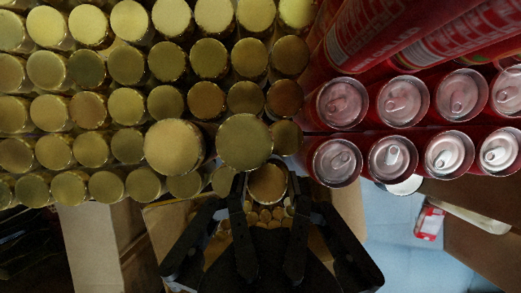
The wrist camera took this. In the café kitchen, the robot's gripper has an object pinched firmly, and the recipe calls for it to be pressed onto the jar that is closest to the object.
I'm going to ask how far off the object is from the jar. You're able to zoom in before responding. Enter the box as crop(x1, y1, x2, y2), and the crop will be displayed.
crop(230, 130, 330, 230)
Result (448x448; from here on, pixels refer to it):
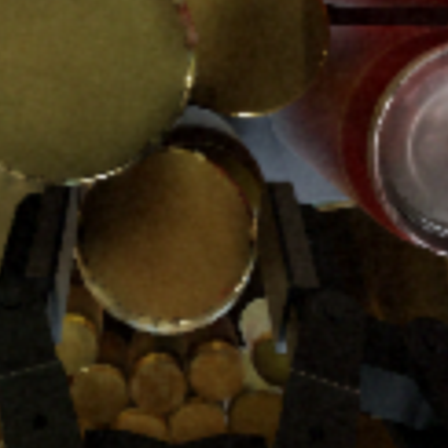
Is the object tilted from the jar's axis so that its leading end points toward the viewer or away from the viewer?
Away
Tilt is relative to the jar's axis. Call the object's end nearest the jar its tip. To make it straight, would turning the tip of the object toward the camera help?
Yes
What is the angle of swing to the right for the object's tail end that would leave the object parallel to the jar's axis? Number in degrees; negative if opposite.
-6
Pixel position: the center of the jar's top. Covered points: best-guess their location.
(197, 219)
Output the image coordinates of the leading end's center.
(165, 238)
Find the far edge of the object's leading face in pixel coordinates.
(188, 330)
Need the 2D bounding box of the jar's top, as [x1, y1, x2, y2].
[126, 149, 268, 287]
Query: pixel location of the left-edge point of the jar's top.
(127, 233)
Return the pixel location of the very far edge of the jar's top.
(211, 286)
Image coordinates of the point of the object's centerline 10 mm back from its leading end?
(166, 231)
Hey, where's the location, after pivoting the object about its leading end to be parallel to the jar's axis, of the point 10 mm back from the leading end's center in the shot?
(166, 251)
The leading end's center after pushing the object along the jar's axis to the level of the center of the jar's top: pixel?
(163, 223)
